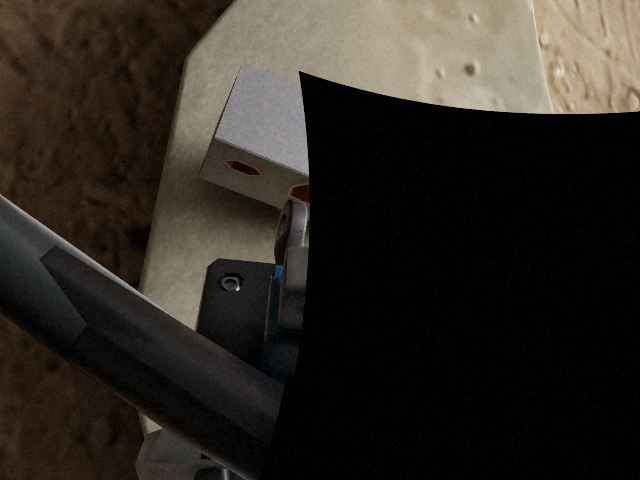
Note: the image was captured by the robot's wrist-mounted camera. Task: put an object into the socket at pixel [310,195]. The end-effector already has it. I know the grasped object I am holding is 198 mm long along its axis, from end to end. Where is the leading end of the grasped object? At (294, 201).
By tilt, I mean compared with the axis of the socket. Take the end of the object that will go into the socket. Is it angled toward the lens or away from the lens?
Away from the lens

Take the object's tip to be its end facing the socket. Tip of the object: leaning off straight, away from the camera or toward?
Away

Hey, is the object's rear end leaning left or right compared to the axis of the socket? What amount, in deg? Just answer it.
Right, 12°

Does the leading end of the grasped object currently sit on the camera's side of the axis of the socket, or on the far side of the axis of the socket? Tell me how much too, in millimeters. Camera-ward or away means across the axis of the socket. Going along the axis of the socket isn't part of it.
Camera's side, 9 mm

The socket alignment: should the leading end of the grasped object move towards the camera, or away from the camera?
Away

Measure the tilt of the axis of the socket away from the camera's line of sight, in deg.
76°

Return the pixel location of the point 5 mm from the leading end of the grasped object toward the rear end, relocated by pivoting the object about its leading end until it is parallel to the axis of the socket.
(289, 215)

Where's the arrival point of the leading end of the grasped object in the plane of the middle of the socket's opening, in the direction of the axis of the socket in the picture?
(300, 184)
